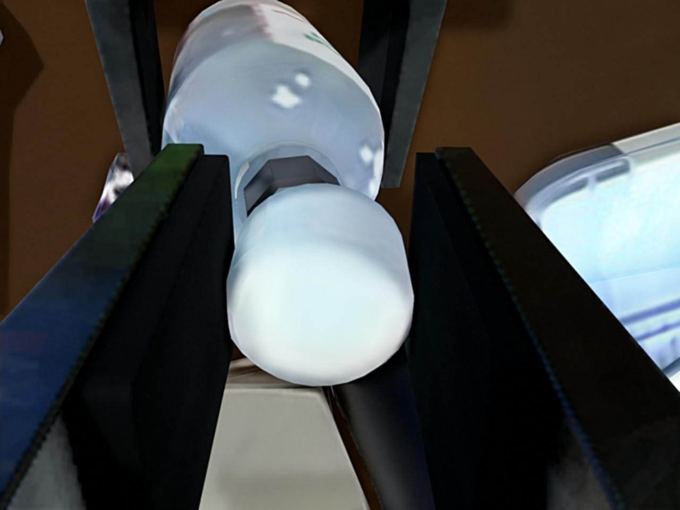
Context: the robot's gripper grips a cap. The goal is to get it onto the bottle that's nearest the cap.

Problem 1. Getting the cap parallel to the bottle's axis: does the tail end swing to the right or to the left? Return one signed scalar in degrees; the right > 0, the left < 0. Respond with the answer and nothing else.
11
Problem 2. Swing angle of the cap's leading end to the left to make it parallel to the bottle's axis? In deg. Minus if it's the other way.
11
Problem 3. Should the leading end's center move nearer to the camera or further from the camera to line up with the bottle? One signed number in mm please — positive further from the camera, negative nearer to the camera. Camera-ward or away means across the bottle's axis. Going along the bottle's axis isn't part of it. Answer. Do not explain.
5
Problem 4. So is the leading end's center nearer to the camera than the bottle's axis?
yes
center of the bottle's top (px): (299, 225)
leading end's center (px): (320, 261)
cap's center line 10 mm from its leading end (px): (318, 306)
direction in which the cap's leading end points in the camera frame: [-0.01, -0.51, 0.86]
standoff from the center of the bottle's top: 20 mm
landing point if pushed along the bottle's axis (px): (297, 197)
